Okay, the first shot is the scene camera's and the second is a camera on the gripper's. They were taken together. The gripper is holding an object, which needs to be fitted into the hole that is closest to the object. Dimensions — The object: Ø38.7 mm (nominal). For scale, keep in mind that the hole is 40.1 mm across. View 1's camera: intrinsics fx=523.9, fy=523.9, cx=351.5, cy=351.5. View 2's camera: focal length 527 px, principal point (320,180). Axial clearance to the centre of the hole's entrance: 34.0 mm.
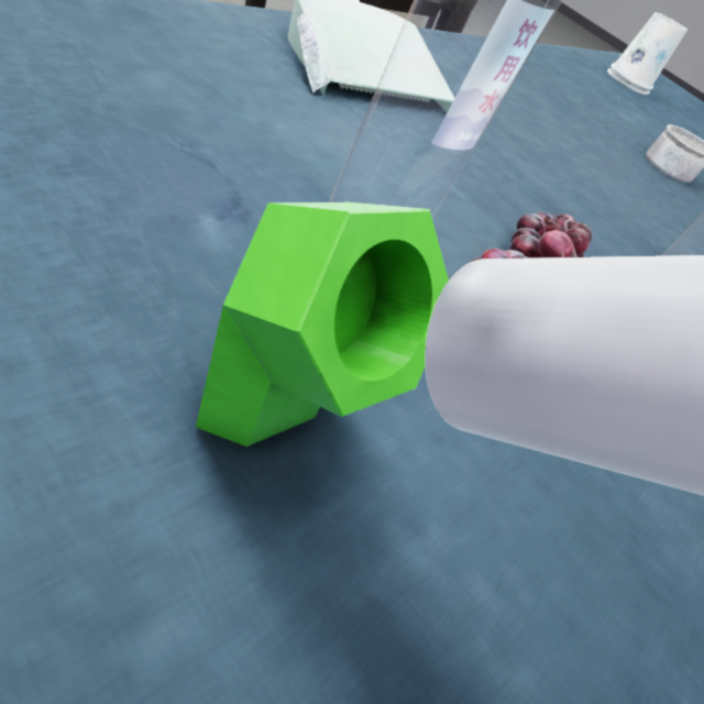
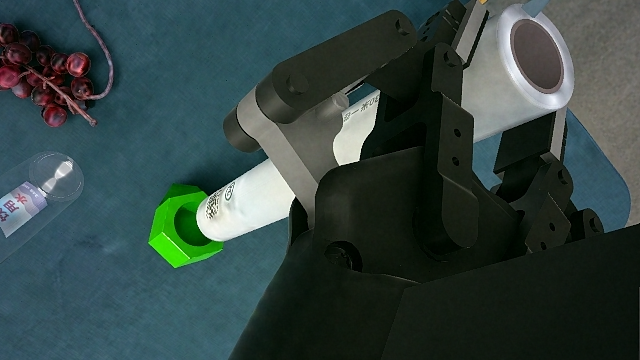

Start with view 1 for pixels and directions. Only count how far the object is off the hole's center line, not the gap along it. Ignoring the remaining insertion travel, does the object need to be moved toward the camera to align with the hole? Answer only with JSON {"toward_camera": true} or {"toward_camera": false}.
{"toward_camera": false}
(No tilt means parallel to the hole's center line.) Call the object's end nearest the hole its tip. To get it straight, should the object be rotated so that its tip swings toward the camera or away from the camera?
Toward the camera
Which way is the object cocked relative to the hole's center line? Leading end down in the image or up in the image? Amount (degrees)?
8° down
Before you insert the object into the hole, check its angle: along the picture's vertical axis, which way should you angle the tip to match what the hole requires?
Up
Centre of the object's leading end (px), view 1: (477,345)
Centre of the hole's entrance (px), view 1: (387,312)
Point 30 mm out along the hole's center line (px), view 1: (479,337)
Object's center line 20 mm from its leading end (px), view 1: (563,356)
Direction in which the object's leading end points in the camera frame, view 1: [-0.68, -0.11, 0.73]
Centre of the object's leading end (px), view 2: (219,218)
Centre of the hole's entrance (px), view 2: (196,223)
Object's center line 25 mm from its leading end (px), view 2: (230,212)
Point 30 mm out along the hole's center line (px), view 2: (211,213)
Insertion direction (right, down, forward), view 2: [-0.57, 0.35, 0.74]
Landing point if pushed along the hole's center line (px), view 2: (202,229)
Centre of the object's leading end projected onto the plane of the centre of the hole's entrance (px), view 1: (370,315)
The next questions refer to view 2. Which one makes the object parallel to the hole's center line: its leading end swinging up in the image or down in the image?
Down
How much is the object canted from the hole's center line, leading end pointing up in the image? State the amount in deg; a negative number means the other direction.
8
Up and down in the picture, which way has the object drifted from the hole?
Down
